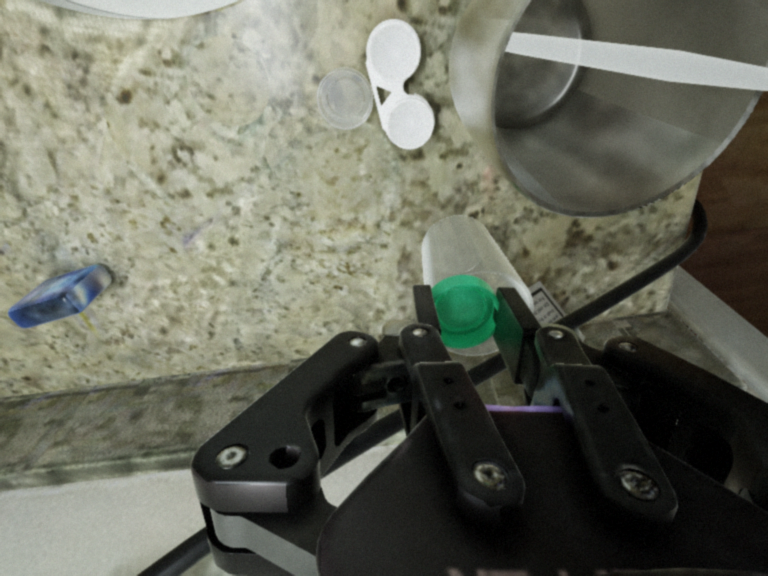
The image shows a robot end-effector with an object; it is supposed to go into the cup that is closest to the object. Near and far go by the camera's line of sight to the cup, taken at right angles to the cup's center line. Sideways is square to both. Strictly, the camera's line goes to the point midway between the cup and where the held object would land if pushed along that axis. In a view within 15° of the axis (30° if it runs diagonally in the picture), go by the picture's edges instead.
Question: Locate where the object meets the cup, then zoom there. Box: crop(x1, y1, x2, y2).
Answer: crop(290, 50, 610, 370)
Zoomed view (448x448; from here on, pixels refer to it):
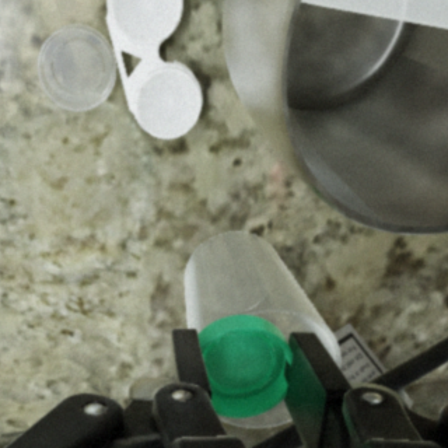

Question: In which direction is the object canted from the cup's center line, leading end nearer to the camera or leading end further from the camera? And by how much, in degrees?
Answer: Further, 5 deg

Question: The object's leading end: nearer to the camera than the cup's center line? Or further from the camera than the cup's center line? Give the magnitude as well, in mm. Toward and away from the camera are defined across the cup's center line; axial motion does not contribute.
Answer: Nearer, 27.9 mm
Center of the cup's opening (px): (266, 373)
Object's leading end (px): (237, 358)
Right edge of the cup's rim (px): (336, 352)
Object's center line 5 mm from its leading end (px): (240, 367)
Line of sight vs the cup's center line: 39 deg
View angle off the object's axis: 32 deg
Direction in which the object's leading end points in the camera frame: [0.02, -0.47, 0.88]
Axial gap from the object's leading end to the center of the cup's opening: 23.9 mm
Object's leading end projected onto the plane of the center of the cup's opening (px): (225, 316)
